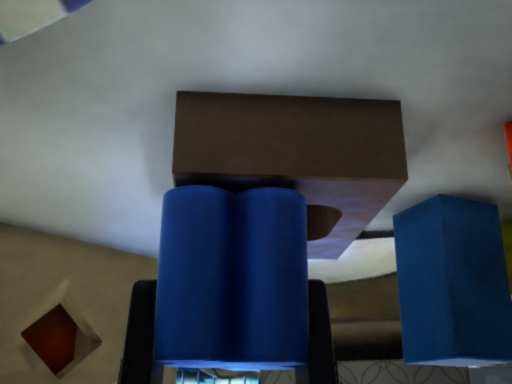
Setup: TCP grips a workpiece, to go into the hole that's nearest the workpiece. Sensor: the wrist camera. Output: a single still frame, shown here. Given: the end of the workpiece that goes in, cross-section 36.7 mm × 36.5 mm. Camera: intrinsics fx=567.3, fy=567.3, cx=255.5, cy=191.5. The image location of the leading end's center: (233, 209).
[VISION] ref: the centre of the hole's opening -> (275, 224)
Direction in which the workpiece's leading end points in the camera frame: [0.00, -0.94, 0.35]
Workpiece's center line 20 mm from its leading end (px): (232, 283)

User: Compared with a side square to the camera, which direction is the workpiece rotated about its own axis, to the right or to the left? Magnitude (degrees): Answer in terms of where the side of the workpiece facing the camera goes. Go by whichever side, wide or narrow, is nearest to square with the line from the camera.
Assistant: Right, 3°
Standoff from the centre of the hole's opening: 3.1 mm

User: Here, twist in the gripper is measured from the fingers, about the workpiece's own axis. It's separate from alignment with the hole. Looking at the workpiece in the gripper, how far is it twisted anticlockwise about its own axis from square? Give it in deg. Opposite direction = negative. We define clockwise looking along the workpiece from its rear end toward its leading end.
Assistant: -1

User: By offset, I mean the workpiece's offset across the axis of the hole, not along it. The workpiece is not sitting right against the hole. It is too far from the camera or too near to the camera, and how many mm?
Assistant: Too near to the camera, by 22.7 mm.

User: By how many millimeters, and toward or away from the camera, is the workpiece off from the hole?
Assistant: 22.7 mm toward the camera.
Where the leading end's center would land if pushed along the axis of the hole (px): (233, 198)
